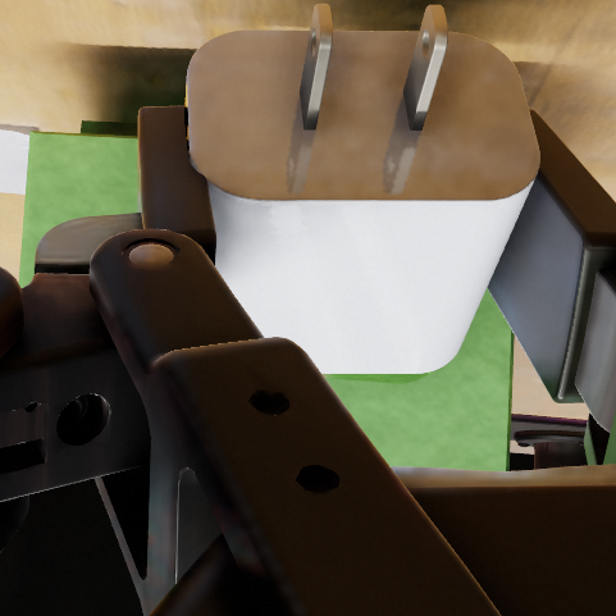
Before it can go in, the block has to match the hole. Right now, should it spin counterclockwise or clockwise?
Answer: clockwise
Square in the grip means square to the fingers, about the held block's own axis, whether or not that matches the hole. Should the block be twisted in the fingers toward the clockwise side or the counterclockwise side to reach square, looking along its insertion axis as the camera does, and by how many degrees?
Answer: the counterclockwise side, 2 degrees
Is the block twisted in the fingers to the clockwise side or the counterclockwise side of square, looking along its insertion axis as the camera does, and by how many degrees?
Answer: the clockwise side, 2 degrees
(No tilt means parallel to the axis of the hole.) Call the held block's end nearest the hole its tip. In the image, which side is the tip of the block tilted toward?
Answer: Left
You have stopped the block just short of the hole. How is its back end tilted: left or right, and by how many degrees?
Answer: Right, 8°
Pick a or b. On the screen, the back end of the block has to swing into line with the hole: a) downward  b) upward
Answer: a
